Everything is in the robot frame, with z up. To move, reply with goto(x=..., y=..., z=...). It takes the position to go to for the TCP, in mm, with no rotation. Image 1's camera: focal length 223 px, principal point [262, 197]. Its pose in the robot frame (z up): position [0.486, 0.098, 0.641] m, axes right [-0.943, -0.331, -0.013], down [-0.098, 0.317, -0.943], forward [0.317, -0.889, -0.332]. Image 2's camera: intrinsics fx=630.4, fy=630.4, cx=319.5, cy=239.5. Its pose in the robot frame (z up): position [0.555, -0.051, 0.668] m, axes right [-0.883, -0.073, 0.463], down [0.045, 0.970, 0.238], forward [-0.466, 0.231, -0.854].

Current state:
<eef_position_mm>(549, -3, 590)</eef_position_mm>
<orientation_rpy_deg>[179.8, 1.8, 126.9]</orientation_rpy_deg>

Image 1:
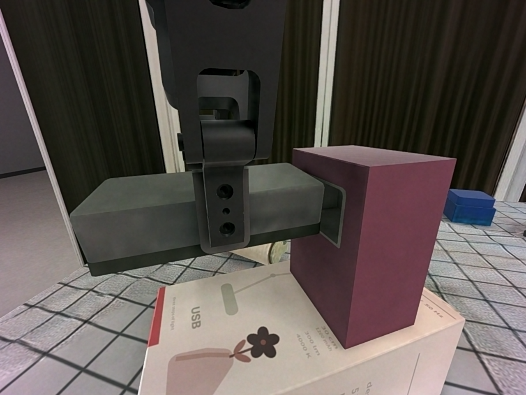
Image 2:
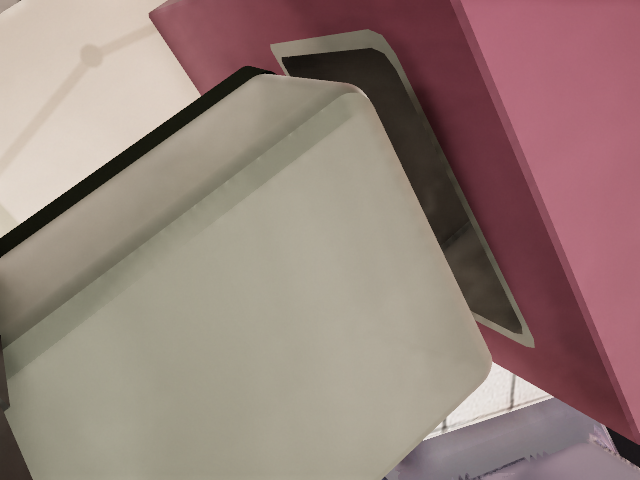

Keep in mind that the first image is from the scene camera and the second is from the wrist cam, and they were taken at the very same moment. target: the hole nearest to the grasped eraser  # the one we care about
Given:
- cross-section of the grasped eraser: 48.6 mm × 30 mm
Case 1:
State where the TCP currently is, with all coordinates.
(549, -3, 590)
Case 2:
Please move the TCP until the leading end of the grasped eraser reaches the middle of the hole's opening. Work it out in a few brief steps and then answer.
Now at (549, -3, 590)
Move by (-8, -1, -6)
x: 549 - 8 = 541
y: -3 - 1 = -4
z: 590 - 6 = 584
Final answer: goto(x=541, y=-4, z=584)
